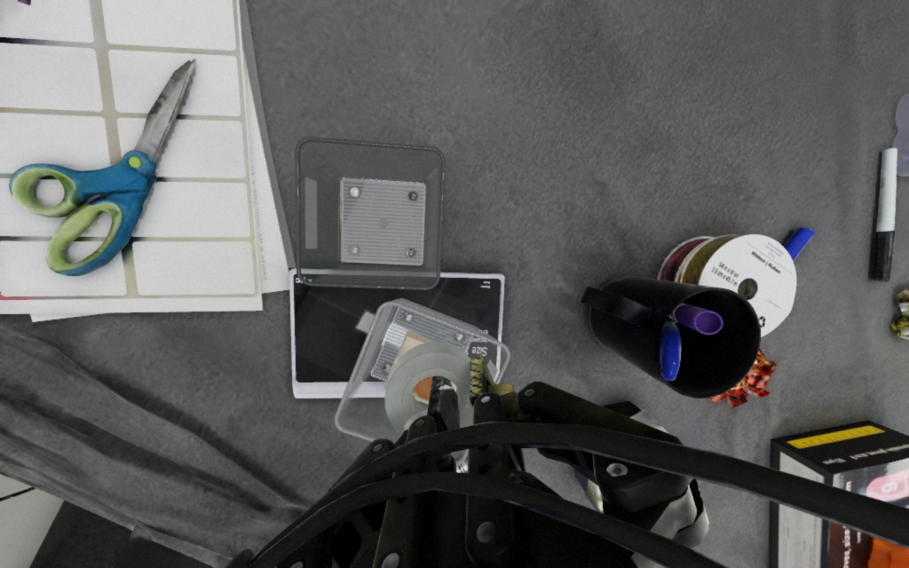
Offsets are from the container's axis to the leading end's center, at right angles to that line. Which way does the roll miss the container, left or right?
right
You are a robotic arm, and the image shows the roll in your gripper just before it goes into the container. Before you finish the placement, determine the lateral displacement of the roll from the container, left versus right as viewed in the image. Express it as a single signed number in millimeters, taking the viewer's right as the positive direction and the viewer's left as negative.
+6.9 mm
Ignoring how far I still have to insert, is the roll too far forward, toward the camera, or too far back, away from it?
It's too far forward.
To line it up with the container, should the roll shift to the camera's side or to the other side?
the other side
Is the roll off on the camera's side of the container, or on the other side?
the camera's side
